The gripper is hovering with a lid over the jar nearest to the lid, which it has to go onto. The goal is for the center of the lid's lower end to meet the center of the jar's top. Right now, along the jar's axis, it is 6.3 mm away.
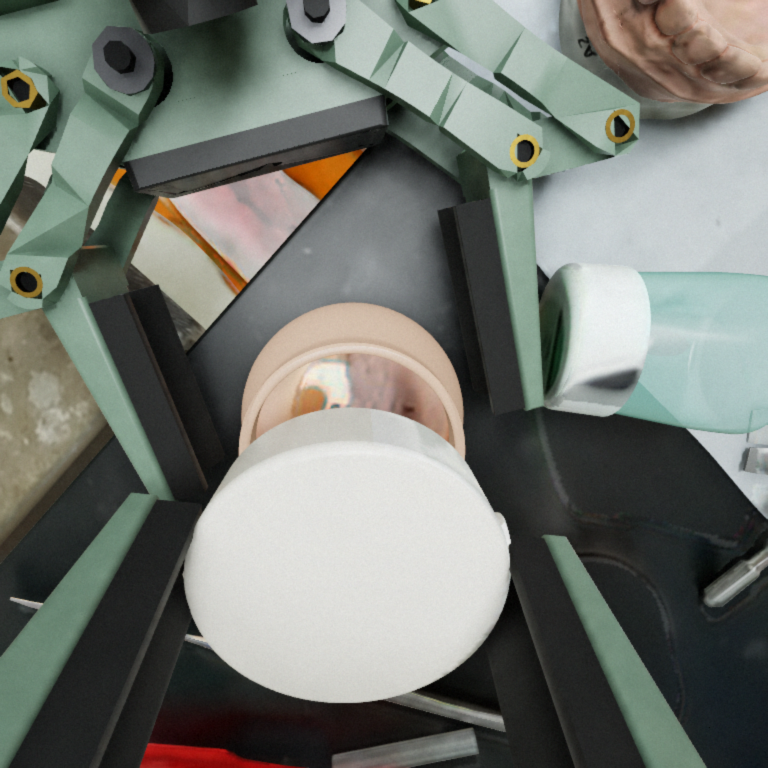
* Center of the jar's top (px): (353, 455)
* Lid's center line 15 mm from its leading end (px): (350, 581)
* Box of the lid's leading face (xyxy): [214, 406, 483, 629]
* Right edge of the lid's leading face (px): (483, 528)
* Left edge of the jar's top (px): (236, 455)
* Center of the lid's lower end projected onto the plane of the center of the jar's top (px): (351, 515)
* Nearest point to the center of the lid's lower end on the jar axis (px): (353, 466)
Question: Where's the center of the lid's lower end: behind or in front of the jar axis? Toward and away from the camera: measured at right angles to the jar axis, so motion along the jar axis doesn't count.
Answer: Behind
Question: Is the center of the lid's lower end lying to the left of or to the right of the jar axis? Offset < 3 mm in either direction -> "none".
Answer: none
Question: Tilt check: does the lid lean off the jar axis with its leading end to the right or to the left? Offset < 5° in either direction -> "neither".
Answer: neither
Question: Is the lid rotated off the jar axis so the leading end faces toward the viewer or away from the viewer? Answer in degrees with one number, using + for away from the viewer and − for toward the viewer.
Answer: -9
